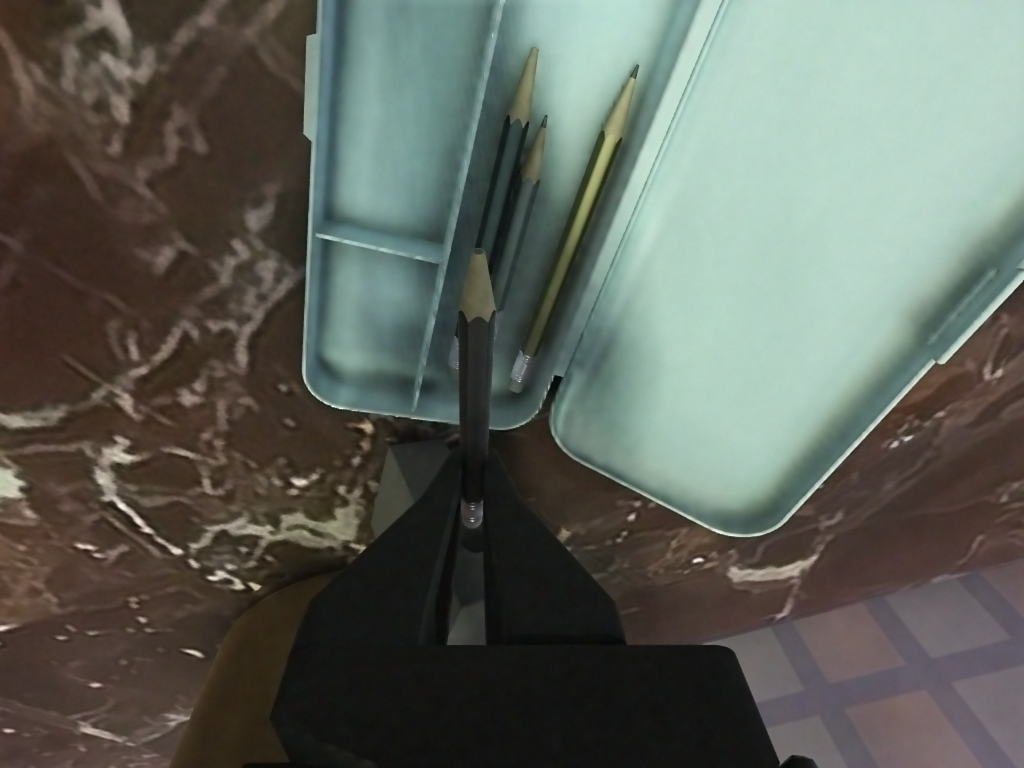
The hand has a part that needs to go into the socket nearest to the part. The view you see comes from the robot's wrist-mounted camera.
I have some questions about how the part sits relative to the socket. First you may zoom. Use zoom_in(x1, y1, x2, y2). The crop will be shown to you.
zoom_in(390, 450, 510, 570)
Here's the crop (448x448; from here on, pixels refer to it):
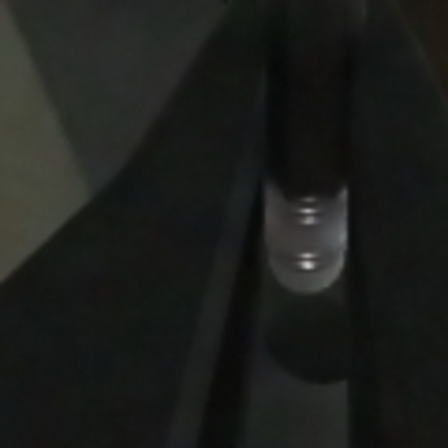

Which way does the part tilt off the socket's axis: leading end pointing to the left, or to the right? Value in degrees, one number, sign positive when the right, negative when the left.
10

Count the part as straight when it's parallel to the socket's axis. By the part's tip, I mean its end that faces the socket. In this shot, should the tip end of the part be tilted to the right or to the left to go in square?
It should be tilted to the left.

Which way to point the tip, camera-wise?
Toward the camera.

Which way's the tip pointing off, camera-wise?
Away from the camera.

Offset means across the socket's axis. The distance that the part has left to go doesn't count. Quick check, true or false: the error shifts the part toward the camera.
True

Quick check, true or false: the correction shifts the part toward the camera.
False

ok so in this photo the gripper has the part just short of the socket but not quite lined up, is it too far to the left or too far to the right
too far to the left

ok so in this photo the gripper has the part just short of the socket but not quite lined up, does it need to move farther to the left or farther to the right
farther to the right

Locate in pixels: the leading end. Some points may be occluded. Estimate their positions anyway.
(306, 262)

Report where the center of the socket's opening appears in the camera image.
(314, 338)

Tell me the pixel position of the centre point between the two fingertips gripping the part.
(312, 43)

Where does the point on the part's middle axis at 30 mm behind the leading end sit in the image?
(310, 88)

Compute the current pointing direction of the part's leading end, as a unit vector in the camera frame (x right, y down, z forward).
[-0.07, 0.69, 0.72]

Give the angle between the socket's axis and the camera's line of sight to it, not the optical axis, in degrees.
39°

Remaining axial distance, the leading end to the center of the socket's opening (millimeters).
12.8 mm

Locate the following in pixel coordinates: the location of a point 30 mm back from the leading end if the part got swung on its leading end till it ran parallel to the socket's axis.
(398, 40)

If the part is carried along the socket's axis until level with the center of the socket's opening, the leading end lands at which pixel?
(272, 344)
